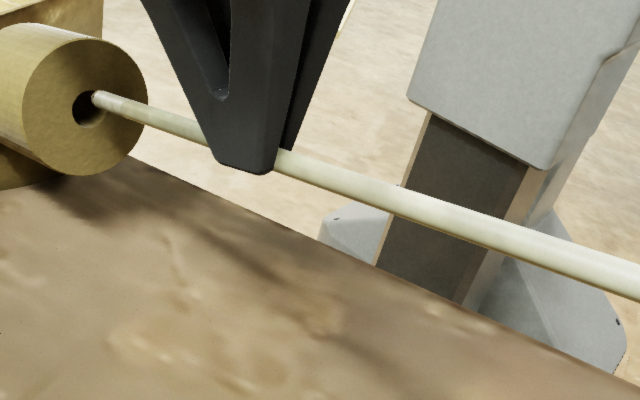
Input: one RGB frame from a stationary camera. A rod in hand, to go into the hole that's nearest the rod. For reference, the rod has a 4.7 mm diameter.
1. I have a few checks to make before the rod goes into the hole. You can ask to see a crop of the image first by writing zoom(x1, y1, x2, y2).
zoom(30, 20, 150, 140)
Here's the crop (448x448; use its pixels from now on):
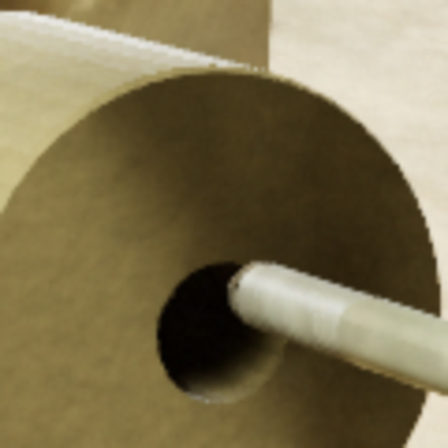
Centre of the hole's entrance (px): [223, 333]
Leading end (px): [247, 290]
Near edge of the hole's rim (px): [161, 311]
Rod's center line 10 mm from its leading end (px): [321, 315]
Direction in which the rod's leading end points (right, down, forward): [-0.72, -0.27, 0.64]
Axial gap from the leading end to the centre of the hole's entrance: 4 mm
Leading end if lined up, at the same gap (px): [252, 344]
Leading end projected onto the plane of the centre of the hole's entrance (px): [217, 279]
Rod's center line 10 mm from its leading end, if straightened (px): [327, 318]
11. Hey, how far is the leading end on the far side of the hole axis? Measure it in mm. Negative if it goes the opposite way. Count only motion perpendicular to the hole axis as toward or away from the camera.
-2
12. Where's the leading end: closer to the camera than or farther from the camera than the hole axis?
Closer
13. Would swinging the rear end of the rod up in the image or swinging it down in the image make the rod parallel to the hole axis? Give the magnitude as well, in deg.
0.2° down
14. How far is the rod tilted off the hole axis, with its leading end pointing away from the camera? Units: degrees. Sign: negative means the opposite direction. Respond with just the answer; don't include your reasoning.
2.8
